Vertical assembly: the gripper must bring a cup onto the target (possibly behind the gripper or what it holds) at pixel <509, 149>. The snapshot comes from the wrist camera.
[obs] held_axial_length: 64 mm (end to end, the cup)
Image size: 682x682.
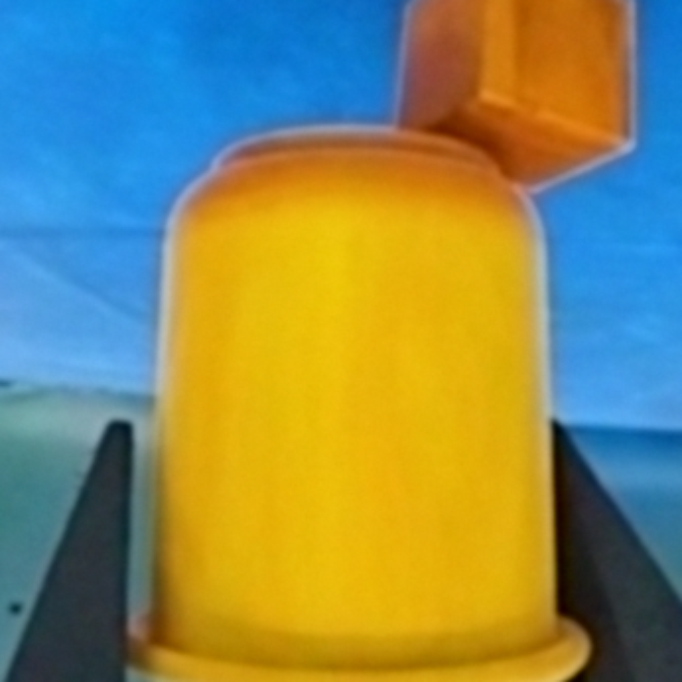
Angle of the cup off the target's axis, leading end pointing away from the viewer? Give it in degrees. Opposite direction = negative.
-5

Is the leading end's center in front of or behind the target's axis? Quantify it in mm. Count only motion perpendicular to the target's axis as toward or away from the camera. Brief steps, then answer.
Leading end at (356, 172), target at (509, 149)
Gap along the axis ≈ 7.2 mm
Pushed straight on, it lands at (361, 123)
Its miss has a component of 14.0 px toward the viewer
Scale that way ≈ 2.8 px/mm
Offset = 14.0 / 2.8 = 5.0 mm
So: in front, 5.0 mm

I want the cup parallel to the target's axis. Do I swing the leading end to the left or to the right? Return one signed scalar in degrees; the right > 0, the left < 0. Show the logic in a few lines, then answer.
Leading end at (356, 172)
50 mm back along its center line: (352, 552)
If it were straight, that would be at (316, 552)
The difference has a component of 33.8 px to the right
At about 7.92 px/mm, that's 33.8 / 7.92 = 4.3 mm
Its tail end leans asin(4.3 / 50) = 5° that way, so its leading end points to the left
So: +5
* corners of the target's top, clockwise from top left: (388, 152), (479, 94), (637, 148), (533, 193)
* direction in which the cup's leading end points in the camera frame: [0.01, -0.98, 0.17]
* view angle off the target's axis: 68°
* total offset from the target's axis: 21.4 mm
